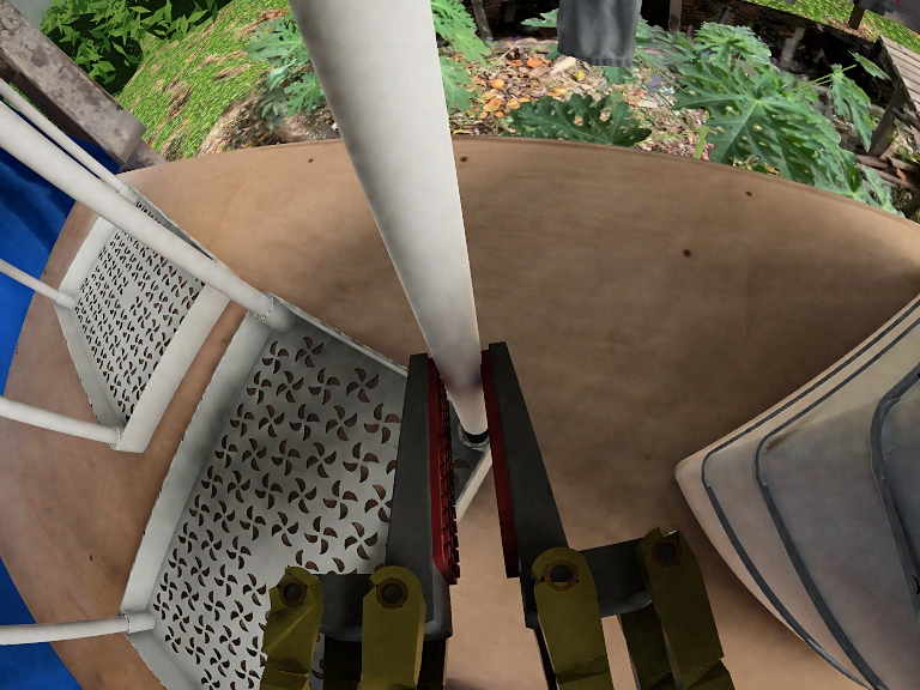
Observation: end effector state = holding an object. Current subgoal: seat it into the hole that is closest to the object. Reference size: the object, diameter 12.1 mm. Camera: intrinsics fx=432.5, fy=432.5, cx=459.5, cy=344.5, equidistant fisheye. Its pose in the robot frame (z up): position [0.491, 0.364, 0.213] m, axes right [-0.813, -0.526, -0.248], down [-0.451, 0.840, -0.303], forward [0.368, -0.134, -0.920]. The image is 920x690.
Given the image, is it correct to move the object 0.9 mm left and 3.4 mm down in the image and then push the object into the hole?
Not yet. Swing the object's tail end 9° left and 4° down in the image, pivoting on its leading end. Then make that move, and push it straight in.

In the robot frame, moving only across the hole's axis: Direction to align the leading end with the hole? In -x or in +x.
-x

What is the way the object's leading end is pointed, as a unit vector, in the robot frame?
[0.09, 0.14, -0.99]

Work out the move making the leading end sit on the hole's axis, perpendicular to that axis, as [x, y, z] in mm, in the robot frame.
[-1.1, 3.3, 0.0]

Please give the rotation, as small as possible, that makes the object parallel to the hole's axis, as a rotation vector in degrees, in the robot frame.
[-8, 5, 0]

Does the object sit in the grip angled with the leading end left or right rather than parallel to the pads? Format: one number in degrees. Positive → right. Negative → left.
0

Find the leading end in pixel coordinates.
(475, 421)

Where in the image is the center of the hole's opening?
(475, 429)

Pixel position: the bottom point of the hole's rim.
(475, 443)

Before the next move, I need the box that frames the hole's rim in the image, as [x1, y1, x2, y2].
[461, 415, 489, 443]

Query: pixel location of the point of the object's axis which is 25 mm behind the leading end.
(471, 407)

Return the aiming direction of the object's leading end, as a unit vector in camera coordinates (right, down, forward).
[0.09, 0.38, 0.92]

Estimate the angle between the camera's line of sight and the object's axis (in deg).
13

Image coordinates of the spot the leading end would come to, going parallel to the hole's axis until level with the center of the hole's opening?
(477, 422)

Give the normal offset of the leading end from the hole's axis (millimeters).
3.5
